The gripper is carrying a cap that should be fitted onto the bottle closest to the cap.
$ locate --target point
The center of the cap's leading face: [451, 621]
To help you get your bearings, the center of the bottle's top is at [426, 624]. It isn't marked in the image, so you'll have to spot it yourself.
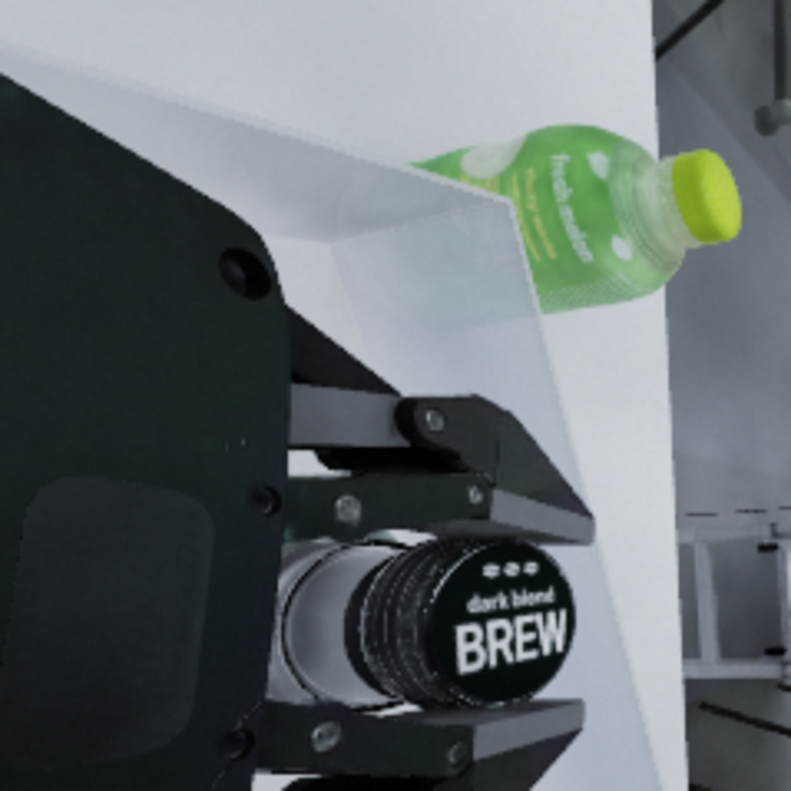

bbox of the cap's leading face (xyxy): [356, 537, 525, 708]
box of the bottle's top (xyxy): [343, 548, 493, 700]
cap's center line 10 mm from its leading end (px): [484, 621]
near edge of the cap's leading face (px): [355, 623]
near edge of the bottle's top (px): [342, 626]
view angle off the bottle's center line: 38°
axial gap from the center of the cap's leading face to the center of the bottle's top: 4.3 mm
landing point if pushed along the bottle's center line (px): [436, 621]
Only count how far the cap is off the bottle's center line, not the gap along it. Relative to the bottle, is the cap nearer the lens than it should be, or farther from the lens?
Farther
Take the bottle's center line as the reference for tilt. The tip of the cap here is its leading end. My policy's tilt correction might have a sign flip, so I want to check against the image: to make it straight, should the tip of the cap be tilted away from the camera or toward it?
The tip should be tilted toward the camera.
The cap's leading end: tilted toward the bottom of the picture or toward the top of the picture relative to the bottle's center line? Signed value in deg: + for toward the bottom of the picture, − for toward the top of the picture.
-1
